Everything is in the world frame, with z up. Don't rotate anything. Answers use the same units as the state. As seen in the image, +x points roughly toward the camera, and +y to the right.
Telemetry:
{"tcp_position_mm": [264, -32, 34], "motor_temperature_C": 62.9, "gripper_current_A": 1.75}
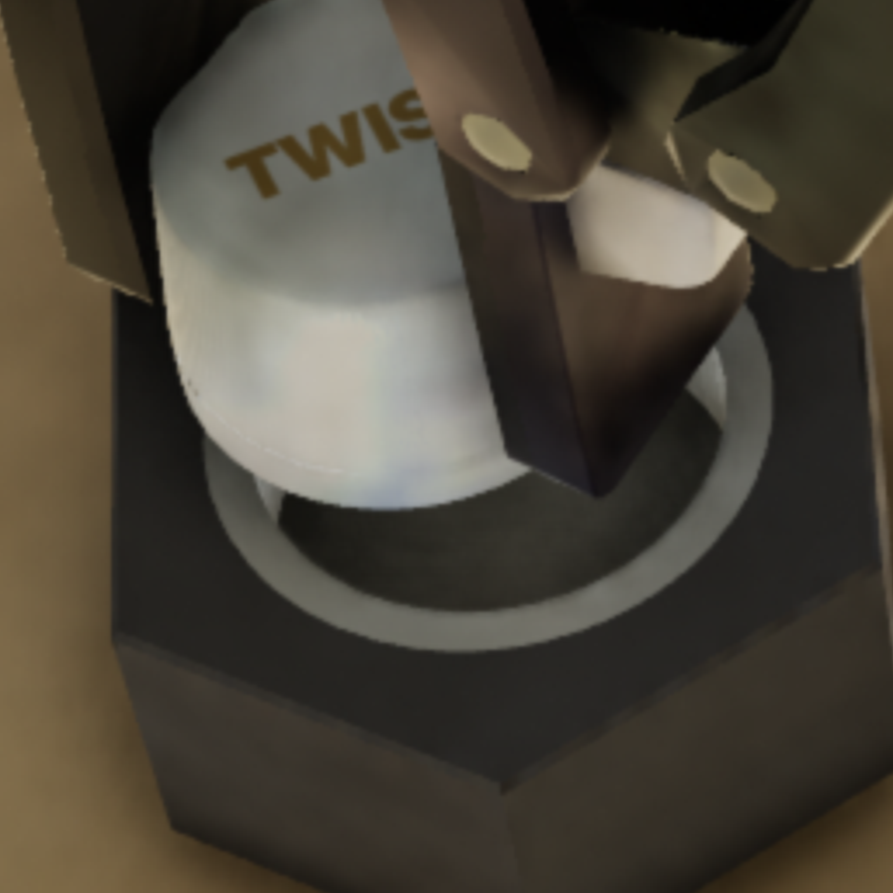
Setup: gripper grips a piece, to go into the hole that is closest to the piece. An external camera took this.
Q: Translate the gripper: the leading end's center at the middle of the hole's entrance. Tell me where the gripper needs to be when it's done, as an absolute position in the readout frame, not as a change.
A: [270, -27, 30]
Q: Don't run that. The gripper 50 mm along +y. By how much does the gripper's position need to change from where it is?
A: [0, 50, 0]
